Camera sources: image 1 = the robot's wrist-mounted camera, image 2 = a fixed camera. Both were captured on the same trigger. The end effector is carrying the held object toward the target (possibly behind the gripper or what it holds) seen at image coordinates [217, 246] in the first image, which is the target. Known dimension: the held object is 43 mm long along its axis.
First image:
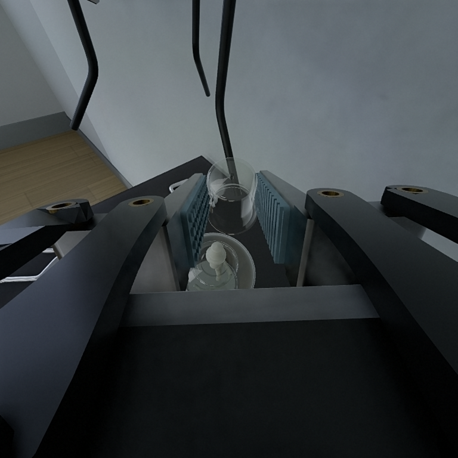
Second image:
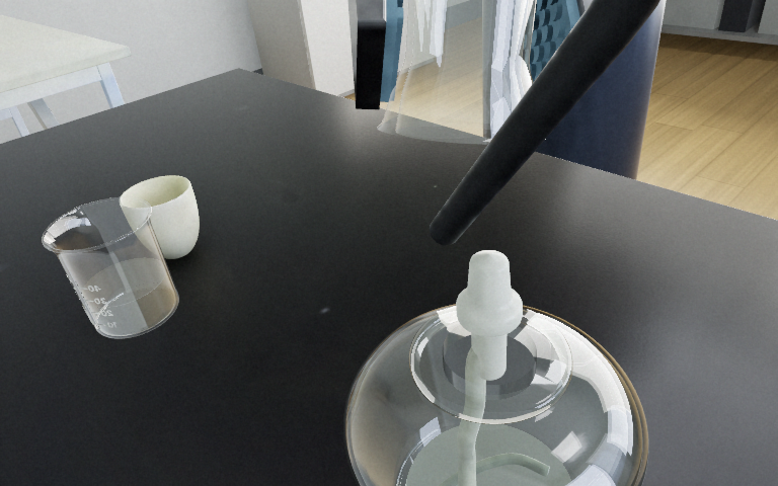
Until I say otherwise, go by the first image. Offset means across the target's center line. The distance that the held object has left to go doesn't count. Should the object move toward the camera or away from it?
toward
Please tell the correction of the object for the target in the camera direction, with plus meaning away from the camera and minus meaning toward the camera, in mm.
-9.8 mm
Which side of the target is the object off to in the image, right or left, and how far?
Right, 6.0 mm
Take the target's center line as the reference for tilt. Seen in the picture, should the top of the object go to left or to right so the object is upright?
right
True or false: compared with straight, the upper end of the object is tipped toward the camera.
True
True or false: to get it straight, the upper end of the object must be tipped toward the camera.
False
